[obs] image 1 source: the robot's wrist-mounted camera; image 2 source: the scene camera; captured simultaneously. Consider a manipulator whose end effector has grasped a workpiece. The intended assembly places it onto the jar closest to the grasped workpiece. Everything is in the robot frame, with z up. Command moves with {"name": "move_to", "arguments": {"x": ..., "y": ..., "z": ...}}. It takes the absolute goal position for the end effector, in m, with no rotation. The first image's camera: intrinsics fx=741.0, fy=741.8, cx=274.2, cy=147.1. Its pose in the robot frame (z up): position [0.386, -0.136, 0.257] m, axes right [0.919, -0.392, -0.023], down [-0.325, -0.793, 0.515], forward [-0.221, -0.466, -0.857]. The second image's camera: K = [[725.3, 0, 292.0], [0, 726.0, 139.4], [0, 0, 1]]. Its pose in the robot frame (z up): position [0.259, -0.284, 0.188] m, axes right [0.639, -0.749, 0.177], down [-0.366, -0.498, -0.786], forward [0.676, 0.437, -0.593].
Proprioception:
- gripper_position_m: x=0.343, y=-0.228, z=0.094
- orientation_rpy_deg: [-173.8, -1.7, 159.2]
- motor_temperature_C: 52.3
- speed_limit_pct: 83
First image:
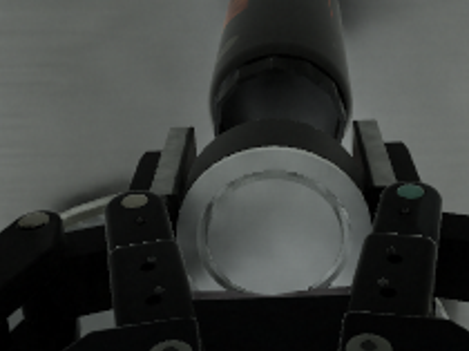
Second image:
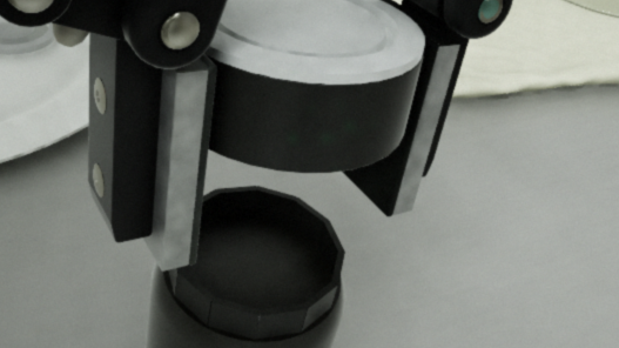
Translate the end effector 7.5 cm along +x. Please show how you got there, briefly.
Now at x=0.343, y=-0.228, z=0.094
Move by x=0.075, y=0.000, z=0.000
x: 0.343 + 0.075 = 0.418
y: -0.228 + 0.000 = -0.228
z: 0.094 + 0.000 = 0.094
Answer: {"name": "move_to", "arguments": {"x": 0.418, "y": -0.228, "z": 0.094}}

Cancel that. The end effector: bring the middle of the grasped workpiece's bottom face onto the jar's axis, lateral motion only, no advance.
{"name": "move_to", "arguments": {"x": 0.343, "y": -0.228, "z": 0.094}}

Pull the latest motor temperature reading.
52.3 C
